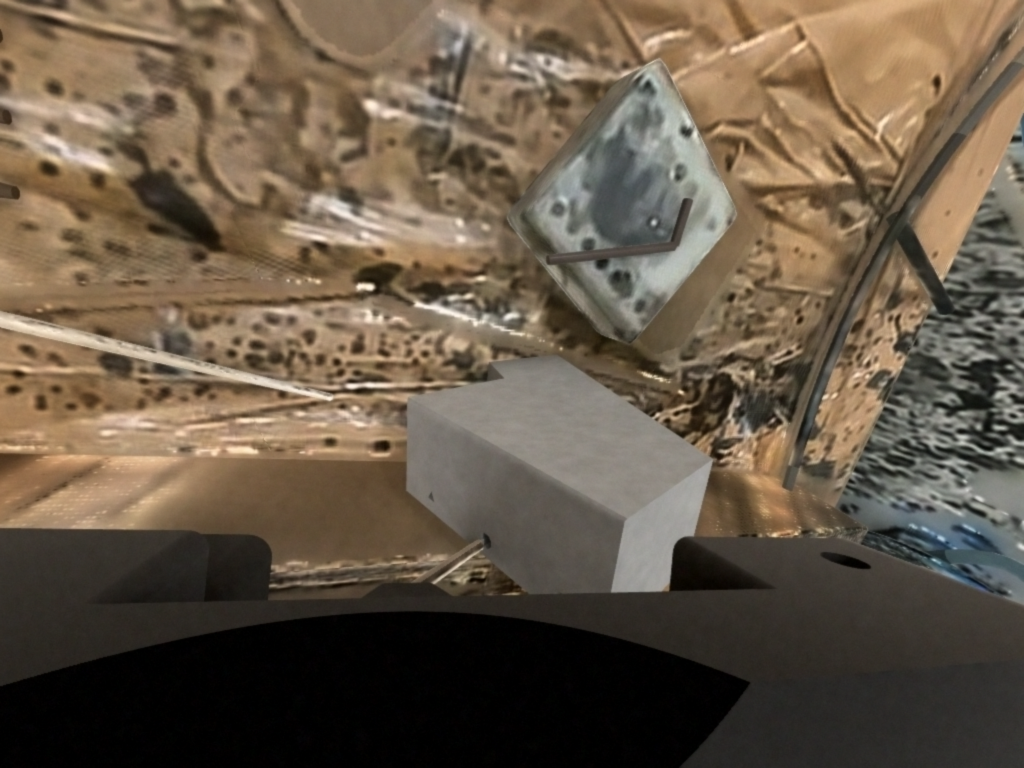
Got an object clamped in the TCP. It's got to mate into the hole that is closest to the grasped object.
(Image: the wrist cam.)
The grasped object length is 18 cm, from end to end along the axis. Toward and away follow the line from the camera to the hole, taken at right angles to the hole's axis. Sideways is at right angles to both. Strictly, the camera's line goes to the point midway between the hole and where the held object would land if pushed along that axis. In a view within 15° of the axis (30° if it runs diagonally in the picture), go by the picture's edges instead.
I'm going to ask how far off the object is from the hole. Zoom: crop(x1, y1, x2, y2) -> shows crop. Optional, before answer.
crop(390, 520, 510, 640)
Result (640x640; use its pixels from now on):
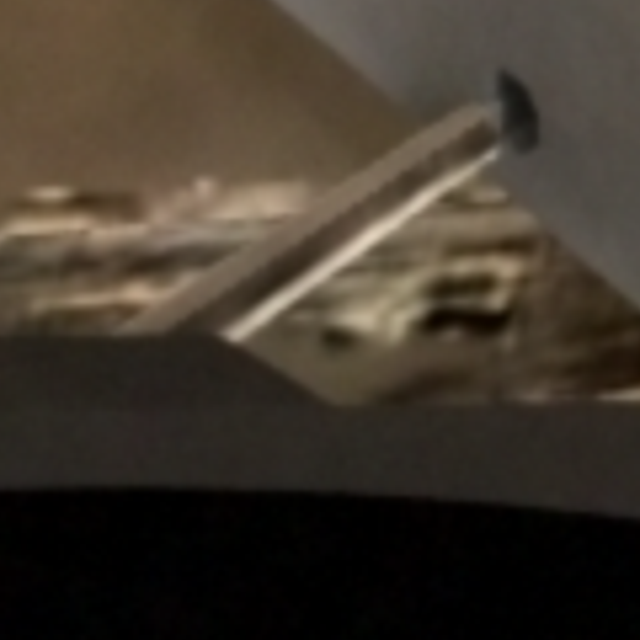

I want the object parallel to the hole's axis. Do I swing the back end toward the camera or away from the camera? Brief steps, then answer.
If it were straight, the object would be seen about 58° from end-on
It's seen about 51° from end-on
Its back end leans 58 - 51 = 7° toward the camera, so its leading end points away from the camera
=> away

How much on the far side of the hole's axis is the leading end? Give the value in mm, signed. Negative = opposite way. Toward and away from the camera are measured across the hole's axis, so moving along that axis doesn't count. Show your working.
Leading end at (488, 124), hole at (512, 112)
Gap along the axis ≈ 1.6 mm
Pushed straight in, it lands at (508, 113)
Its miss has a component of 4.5 px away from the camera
Scale that way ≈ 9.05 px/mm
Offset = 4.5 / 9.05 = 0.5 mm
=> 0.5
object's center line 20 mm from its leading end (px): (242, 291)
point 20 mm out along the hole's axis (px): (237, 259)
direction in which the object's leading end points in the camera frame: [0.61, -0.16, 0.78]
